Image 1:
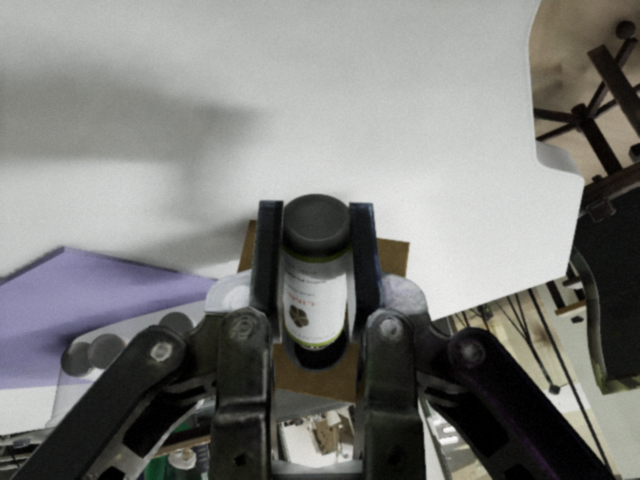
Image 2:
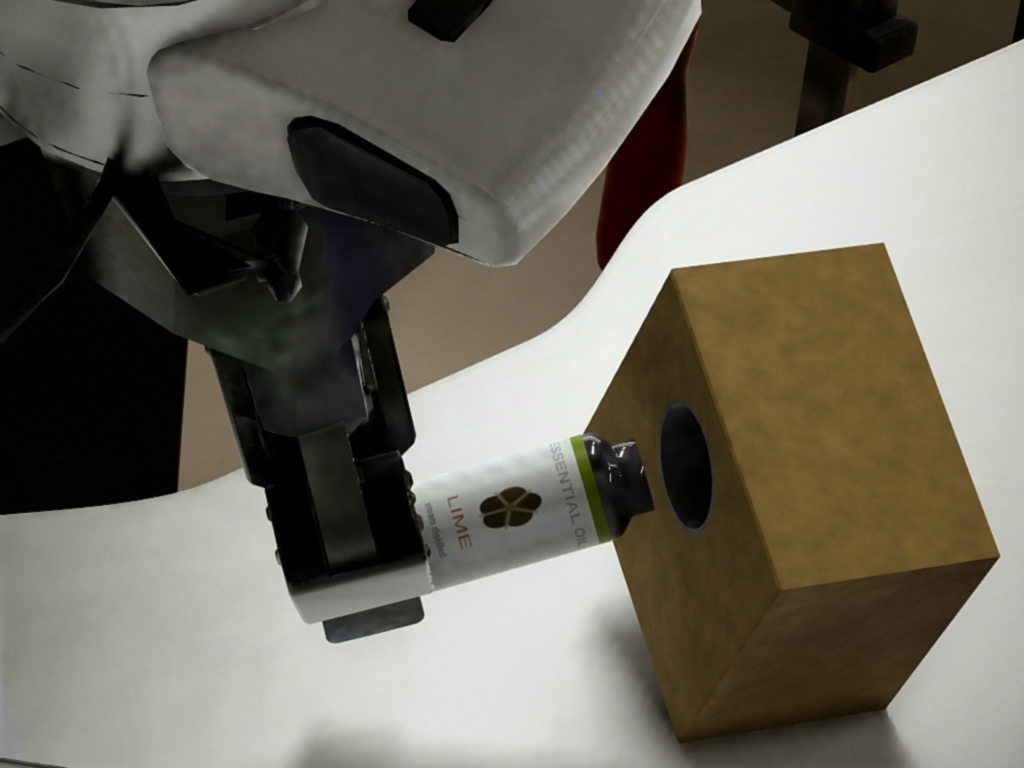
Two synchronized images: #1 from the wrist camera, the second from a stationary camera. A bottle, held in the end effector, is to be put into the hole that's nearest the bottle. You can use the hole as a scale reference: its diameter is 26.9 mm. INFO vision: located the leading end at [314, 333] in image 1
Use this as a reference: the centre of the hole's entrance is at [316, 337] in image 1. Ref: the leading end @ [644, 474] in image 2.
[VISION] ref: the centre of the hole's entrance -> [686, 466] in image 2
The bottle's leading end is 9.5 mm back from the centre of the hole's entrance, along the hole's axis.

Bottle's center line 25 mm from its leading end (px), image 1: [314, 300]
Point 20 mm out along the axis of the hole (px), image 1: [311, 330]
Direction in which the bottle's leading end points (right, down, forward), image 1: [-0.02, 0.65, 0.76]
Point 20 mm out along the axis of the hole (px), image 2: [599, 478]
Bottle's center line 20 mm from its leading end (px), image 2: [554, 499]
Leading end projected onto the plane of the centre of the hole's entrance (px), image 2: [685, 468]
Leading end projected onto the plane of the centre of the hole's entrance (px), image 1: [316, 336]

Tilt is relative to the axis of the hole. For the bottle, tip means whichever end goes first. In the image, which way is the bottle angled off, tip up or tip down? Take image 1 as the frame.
Tip down

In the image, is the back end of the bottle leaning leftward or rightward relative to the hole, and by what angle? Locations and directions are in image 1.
Rightward, 5°

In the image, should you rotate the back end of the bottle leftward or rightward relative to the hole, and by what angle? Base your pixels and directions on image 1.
Leftward, 5°

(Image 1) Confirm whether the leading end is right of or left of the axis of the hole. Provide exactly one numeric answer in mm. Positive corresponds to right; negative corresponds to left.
0

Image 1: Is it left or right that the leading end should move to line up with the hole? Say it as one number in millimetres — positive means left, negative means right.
0

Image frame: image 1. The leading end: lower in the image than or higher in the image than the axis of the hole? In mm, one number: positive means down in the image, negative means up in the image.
-1
